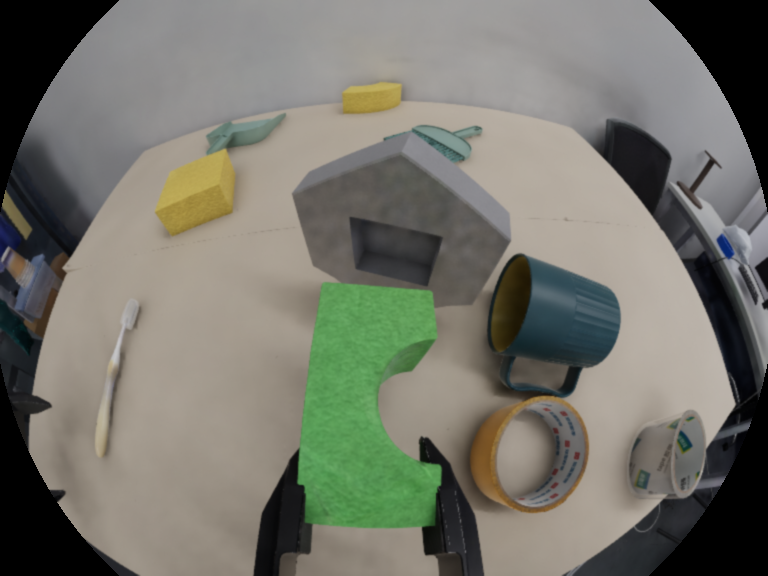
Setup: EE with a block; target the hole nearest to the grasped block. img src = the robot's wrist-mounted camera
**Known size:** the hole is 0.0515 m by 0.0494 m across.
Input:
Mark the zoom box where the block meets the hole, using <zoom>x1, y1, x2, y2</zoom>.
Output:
<zoom>180, 140, 600, 560</zoom>
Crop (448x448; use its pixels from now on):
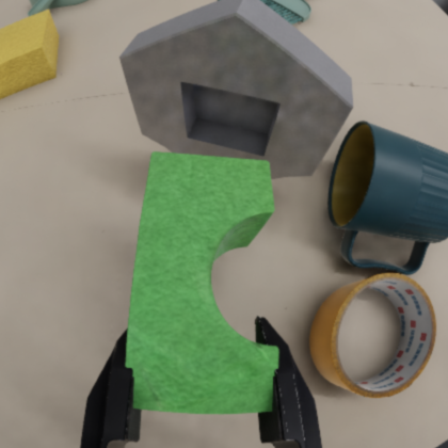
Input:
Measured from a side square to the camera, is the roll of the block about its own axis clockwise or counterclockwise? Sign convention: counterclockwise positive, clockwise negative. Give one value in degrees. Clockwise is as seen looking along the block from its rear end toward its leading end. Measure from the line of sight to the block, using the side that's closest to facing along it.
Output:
-3
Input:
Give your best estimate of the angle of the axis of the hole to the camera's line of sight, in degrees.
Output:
52°
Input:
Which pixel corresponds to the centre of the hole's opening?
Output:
(227, 122)
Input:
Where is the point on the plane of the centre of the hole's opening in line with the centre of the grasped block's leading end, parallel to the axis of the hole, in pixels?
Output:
(226, 122)
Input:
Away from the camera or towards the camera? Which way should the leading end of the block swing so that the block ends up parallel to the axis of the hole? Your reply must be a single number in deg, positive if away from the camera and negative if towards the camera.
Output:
-5
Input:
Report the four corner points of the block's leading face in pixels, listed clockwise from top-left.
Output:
(152, 150), (269, 160), (247, 207), (158, 200)
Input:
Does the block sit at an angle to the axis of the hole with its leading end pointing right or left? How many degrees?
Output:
Left, 13°
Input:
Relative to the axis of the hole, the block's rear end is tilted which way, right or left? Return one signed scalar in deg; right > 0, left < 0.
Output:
13
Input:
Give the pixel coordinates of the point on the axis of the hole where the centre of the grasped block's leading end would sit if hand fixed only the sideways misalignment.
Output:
(207, 183)
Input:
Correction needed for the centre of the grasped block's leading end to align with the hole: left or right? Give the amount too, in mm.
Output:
Right, 0.1 mm
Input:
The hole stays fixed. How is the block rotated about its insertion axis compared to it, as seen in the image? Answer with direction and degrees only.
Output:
clockwise 4 degrees
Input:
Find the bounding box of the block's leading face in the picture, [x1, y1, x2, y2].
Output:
[152, 150, 269, 207]
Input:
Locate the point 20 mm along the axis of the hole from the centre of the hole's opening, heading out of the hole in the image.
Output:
(217, 151)
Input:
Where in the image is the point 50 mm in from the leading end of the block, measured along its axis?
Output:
(201, 286)
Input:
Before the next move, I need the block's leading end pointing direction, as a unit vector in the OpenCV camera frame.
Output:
[0.02, -0.82, 0.57]
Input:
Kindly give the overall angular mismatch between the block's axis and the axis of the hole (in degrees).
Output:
14°
